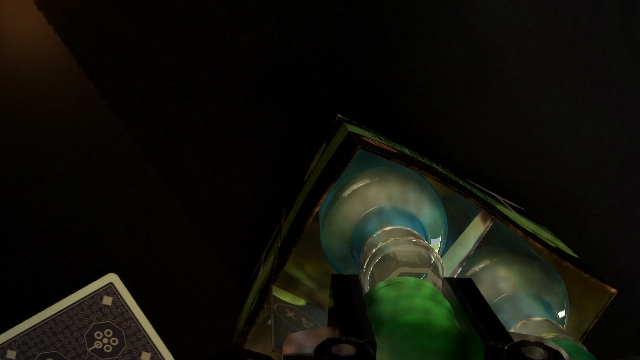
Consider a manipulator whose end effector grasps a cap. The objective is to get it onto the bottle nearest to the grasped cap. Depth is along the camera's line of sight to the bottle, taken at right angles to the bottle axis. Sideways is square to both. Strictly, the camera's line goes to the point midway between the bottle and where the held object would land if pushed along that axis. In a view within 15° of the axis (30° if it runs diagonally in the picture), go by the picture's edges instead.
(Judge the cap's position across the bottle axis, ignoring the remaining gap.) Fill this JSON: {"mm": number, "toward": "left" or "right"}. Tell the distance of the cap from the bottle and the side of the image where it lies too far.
{"mm": 4.2, "toward": "left"}

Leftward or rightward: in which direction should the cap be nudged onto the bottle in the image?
Rightward

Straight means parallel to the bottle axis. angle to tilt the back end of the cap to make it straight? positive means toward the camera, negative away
+5°
